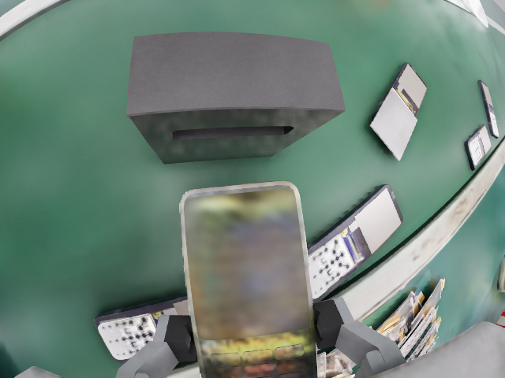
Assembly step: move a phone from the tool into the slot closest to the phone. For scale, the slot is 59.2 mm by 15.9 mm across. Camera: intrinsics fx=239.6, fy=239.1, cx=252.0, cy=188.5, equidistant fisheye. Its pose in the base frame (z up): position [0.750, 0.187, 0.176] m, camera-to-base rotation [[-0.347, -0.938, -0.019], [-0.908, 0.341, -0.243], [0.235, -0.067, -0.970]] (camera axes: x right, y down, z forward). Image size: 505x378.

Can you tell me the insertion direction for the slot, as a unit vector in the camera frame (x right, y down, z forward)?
[-0.10, -0.99, 0.04]
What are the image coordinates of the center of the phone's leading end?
(238, 186)
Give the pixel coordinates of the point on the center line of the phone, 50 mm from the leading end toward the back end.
(249, 291)
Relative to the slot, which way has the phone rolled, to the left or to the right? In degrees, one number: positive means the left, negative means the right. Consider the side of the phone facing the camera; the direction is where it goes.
+10
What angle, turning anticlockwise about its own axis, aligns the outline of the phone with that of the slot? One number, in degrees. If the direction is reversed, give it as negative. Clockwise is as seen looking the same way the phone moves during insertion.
-10
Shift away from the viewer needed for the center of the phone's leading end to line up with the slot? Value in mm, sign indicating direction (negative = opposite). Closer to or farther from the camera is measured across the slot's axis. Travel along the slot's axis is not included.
-2.5
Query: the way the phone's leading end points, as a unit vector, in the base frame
[0.94, -0.29, -0.19]
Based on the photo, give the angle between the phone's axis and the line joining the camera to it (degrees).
75 degrees
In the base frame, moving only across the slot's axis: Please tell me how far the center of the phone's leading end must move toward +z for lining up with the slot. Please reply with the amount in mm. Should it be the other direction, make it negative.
+2.6
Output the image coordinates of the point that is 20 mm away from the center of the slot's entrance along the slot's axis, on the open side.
(237, 173)
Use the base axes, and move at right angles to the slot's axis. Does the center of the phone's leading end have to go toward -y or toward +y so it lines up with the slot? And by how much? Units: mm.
+y, 0.1 mm
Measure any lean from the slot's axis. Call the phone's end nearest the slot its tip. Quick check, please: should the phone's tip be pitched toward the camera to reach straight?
Yes
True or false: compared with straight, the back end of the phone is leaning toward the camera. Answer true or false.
true
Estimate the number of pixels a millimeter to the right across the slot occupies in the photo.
2.1
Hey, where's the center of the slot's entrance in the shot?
(233, 132)
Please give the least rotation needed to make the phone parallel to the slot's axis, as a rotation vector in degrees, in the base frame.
[-3, -11, 2]
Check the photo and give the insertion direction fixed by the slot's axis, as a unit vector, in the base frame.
[0.97, -0.26, 0.00]
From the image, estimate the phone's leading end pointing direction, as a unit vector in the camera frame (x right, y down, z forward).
[-0.11, -0.97, 0.23]
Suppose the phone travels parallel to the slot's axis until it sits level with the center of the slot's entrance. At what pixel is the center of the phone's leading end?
(233, 133)
